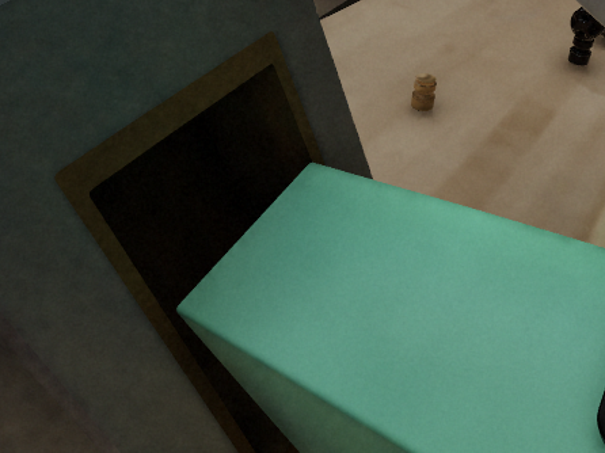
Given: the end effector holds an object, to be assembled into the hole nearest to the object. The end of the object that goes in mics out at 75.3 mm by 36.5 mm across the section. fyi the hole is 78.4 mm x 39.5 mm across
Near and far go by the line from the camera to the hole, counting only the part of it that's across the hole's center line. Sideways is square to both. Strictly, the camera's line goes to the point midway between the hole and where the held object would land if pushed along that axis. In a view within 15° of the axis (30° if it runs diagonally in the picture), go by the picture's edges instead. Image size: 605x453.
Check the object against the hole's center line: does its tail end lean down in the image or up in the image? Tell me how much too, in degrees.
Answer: 1 degree up

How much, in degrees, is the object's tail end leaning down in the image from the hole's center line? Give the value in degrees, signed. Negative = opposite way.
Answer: -1

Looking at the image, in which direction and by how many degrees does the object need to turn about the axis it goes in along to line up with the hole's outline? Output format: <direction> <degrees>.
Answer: clockwise 6

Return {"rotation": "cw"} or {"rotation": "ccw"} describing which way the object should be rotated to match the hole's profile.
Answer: {"rotation": "cw"}

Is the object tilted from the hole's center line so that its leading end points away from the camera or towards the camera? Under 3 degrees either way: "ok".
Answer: ok

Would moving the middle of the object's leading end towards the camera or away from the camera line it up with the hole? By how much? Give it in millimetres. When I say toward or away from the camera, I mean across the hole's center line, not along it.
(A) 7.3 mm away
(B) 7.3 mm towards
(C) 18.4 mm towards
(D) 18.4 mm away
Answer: C

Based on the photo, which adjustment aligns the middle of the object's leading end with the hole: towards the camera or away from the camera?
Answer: towards

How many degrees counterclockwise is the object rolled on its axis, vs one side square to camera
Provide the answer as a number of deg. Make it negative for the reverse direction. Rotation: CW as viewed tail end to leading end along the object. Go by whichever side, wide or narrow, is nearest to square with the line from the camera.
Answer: -17

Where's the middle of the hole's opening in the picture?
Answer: (270, 281)

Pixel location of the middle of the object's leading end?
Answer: (322, 342)

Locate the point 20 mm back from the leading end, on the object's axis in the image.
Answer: (396, 381)

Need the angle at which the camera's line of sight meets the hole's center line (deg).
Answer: 47

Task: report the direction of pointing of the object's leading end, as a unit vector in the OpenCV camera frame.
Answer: [-0.77, -0.18, 0.61]

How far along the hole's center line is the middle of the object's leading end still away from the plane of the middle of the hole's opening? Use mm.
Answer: 4.3 mm

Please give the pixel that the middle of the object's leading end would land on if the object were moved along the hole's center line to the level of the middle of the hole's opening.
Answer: (308, 334)
